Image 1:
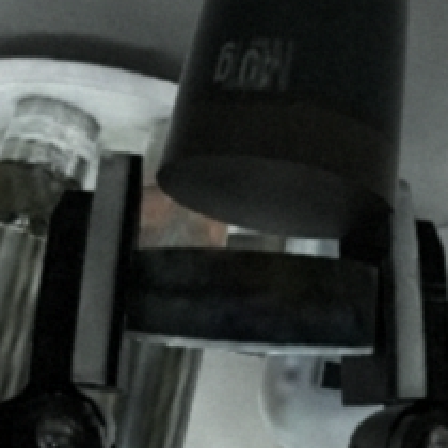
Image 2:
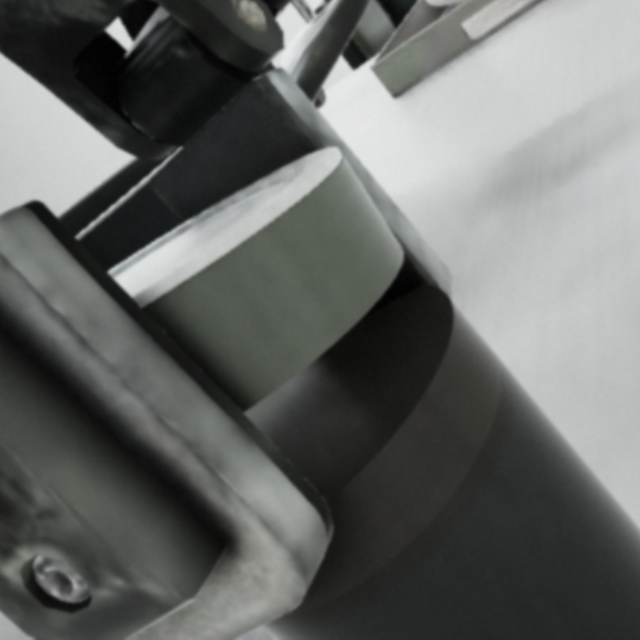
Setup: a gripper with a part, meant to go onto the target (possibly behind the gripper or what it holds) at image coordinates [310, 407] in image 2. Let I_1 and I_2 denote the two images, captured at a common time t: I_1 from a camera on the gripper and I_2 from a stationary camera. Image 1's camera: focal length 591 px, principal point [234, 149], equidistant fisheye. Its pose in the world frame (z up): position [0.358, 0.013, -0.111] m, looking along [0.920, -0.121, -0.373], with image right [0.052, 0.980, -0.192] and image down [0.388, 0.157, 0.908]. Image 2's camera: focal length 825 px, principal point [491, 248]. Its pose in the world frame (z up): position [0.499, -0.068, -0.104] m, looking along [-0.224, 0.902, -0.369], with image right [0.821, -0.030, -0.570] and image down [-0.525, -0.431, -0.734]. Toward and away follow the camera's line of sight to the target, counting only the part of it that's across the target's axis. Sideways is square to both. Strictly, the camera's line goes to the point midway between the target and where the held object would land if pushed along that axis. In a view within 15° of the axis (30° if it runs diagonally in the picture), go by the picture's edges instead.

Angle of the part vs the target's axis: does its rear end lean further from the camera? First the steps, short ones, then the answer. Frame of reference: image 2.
If it were straight, the part would be seen about 74° from end-on
It's seen about 77° from end-on
Its rear end leans 77 - 74 = 3° further from the camera, so its leading end points nearer to the camera
Answer: Yes
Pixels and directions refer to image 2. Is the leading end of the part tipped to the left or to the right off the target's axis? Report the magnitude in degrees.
Left, 8°
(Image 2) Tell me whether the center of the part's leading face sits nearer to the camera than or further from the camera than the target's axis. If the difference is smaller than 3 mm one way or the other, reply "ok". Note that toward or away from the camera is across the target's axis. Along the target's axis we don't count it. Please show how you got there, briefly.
Image 2: leading end at [241, 349], target at [310, 407]
Image 1: leading end at [251, 266], target at [273, 204]
Let g be the gap along the axis, d the offset away from image 2's camera, and s the offset to the right in image 2
s ≈ -0.8 mm
In image 2 it looks 9.5 mm out along the axis: 0.93 g + 0.37 d = 9.5
In image 1 it looks -1.7 mm across the axis (right is positive): 0.83 d + 0.56 s = -1.7
Solving: g = 10.8 mm, d = -1.5 mm
Answer: ok
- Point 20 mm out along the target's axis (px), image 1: [251, 323]
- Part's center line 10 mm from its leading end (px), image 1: [246, 328]
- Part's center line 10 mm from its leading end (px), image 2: [185, 272]
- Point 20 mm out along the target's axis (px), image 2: [185, 280]
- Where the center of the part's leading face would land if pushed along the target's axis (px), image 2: [308, 416]
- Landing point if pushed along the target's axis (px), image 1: [263, 202]
